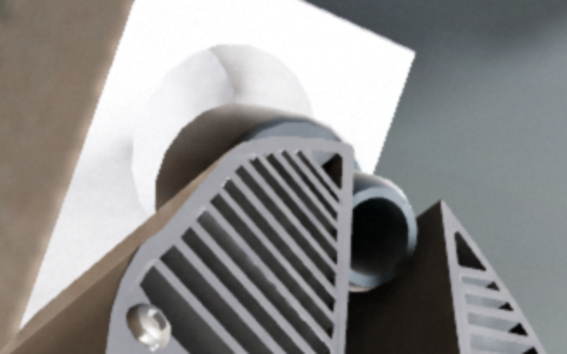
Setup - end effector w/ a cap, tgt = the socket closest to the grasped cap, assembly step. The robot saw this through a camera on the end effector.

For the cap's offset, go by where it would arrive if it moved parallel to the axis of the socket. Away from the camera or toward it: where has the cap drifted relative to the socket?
Toward it
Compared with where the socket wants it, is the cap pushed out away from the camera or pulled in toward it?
Pulled in
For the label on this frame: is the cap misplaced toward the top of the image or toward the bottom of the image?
Bottom
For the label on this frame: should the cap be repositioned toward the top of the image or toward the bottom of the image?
Top
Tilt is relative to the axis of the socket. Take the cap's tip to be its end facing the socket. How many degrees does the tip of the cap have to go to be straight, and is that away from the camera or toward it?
5°, toward the camera
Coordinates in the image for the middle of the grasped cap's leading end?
(232, 190)
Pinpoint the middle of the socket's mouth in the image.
(227, 150)
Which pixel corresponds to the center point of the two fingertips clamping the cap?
(305, 252)
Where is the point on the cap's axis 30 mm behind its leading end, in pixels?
(369, 235)
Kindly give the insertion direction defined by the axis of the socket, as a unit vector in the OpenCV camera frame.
[-0.56, -0.19, 0.81]
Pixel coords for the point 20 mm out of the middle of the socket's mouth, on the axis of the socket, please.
(322, 178)
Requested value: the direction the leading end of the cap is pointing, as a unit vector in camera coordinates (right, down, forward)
[-0.49, -0.16, 0.85]
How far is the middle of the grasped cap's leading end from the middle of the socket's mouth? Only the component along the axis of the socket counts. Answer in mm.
8.8 mm
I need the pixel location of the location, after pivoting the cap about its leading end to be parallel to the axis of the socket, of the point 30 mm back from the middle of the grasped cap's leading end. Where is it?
(389, 242)
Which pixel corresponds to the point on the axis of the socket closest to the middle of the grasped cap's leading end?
(267, 162)
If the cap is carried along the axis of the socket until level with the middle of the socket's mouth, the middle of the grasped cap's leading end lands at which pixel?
(193, 177)
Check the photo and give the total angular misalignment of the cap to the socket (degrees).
5°
